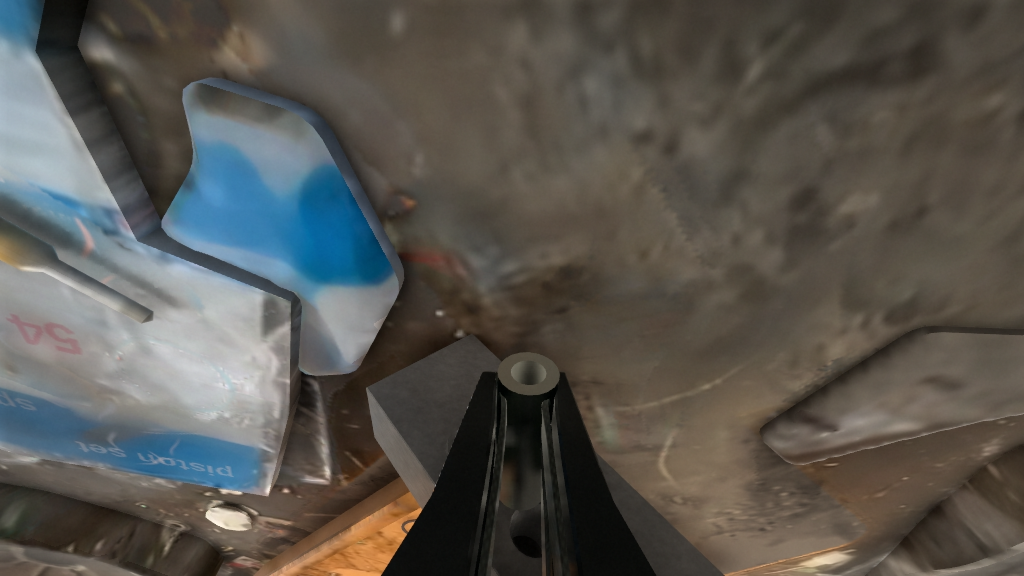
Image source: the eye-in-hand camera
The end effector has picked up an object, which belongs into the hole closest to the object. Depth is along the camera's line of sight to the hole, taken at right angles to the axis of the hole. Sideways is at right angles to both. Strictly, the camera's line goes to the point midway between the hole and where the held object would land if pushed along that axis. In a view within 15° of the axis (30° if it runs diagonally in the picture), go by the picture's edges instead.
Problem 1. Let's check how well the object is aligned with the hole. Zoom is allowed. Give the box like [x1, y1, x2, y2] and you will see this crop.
[360, 296, 640, 576]
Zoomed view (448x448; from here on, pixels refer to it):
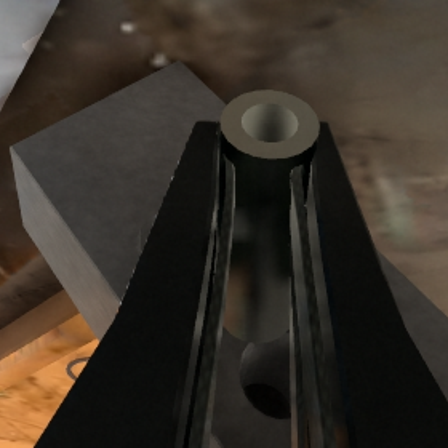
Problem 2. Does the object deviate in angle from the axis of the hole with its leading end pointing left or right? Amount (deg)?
Right, 7°
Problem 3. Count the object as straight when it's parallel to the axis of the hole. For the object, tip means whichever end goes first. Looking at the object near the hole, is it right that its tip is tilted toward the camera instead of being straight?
Yes
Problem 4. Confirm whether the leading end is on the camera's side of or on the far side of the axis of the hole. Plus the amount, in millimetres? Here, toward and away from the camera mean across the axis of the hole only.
Far side, 3.0 mm
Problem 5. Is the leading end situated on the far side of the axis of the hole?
Yes
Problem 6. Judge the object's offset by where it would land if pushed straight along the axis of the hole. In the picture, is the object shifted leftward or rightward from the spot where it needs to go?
It's shifted leftward.
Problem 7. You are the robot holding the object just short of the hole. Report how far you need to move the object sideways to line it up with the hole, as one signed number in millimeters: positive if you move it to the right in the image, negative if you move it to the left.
+7.4 mm
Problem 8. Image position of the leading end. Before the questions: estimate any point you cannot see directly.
x=256, y=303
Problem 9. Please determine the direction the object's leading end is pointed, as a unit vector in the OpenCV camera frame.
[-0.03, 0.86, 0.51]
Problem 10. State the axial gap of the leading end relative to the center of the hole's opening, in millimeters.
14.4 mm
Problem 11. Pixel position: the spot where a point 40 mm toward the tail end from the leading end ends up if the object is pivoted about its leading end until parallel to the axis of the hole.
x=295, y=163
